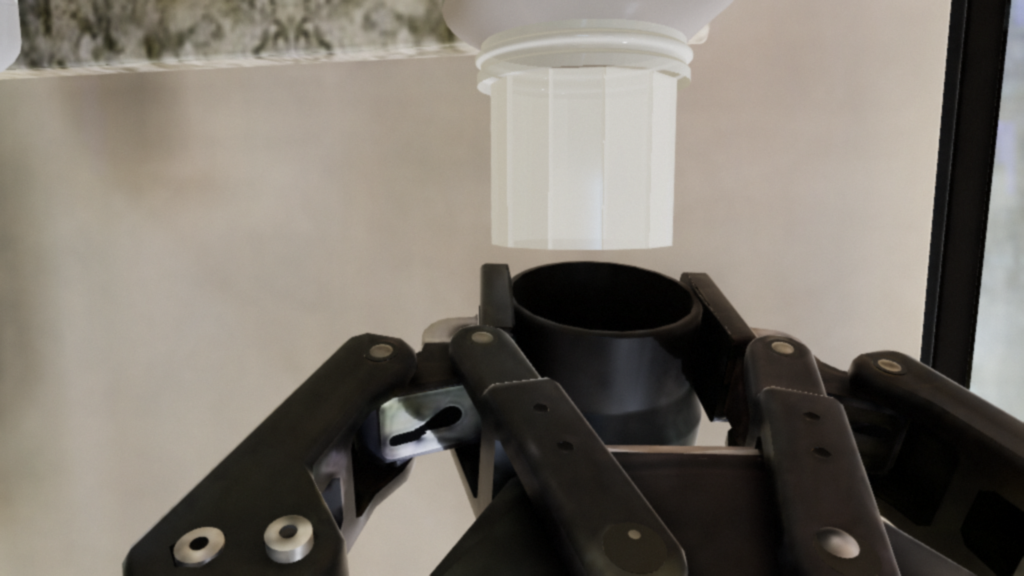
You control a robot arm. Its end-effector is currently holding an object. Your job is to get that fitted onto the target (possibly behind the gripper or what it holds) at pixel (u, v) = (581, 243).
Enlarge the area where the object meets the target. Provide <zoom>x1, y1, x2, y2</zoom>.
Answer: <zoom>420, 150, 770, 500</zoom>
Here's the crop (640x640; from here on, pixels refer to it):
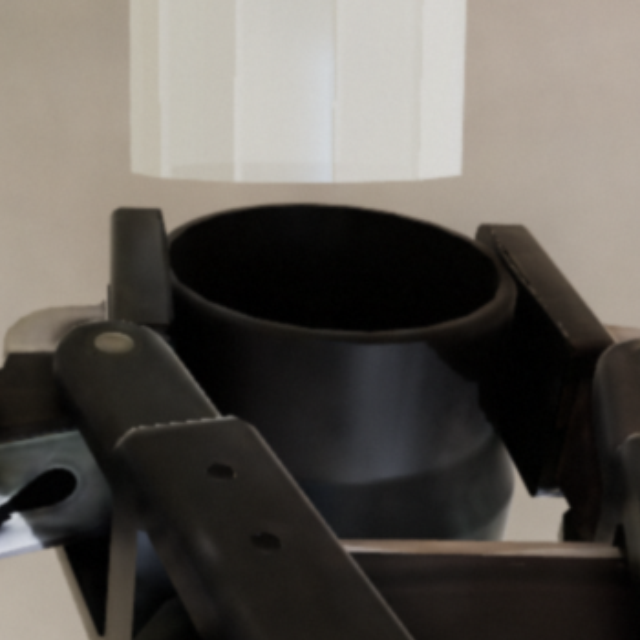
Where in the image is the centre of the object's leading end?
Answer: (331, 259)
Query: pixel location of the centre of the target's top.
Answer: (295, 171)
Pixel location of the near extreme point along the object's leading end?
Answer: (330, 338)
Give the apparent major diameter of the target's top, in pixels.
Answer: 328 px
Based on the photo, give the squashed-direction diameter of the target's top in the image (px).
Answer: 21 px
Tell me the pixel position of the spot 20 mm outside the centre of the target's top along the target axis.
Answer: (292, 326)
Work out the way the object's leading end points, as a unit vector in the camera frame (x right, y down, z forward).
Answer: [0.02, -0.93, -0.37]
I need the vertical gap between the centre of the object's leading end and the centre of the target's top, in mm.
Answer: 11.6 mm
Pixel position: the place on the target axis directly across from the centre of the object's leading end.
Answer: (293, 262)
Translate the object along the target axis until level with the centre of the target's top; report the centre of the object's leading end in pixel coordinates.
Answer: (333, 170)
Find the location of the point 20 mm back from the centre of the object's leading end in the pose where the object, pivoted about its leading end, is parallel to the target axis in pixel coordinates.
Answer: (328, 409)
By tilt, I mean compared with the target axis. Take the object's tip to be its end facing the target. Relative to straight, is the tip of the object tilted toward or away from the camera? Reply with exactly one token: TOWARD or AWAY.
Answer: TOWARD
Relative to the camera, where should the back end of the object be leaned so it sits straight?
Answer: Toward the camera
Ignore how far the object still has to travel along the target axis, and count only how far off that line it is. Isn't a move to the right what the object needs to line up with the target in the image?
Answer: No
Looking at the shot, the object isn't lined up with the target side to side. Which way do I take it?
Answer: Left
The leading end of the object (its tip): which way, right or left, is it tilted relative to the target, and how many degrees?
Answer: Right, 2.9°
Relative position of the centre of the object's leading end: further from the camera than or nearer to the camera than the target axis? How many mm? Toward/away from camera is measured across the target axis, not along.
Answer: Unclear from this view: probably between 10.0 mm nearer and 5.0 mm further. I'd look again from closer, or from another side.
